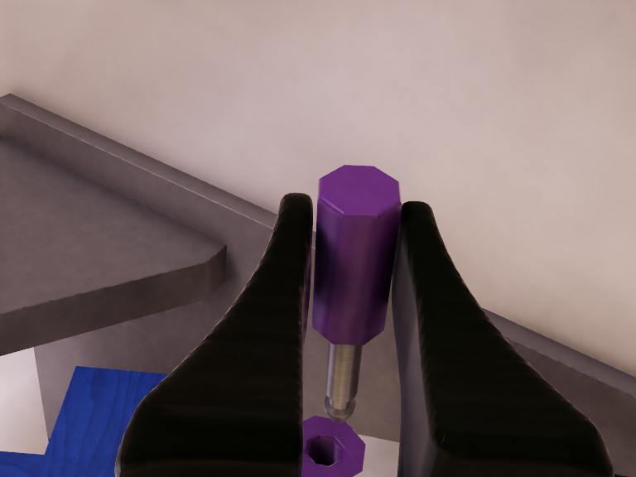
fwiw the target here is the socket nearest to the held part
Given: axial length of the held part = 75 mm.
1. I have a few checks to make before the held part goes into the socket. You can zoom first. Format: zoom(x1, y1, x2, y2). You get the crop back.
zoom(250, 317, 410, 477)
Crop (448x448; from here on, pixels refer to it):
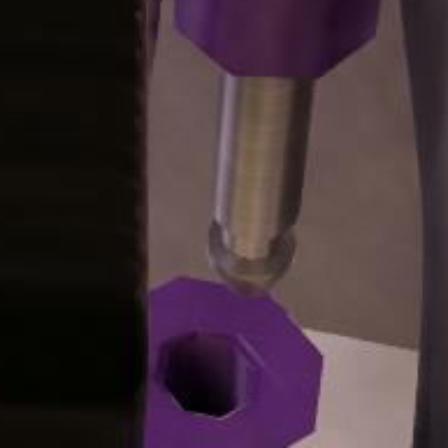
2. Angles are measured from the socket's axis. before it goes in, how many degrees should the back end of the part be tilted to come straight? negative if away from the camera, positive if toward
-7°
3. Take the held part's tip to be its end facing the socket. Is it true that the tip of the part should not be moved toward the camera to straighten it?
No
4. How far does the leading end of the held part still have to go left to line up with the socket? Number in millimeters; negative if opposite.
+2.0
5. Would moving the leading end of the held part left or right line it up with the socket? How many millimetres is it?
2.0 mm left
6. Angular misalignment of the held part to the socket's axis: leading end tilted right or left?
Right
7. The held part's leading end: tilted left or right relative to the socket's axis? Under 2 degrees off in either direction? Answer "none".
Right
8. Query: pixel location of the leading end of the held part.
(248, 280)
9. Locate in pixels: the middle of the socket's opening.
(209, 373)
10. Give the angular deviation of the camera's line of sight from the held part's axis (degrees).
35
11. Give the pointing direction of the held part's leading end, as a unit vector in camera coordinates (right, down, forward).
[-0.04, 0.74, 0.67]
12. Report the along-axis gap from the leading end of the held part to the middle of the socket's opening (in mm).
14.0
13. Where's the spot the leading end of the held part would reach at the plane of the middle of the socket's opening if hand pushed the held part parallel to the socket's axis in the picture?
(229, 376)
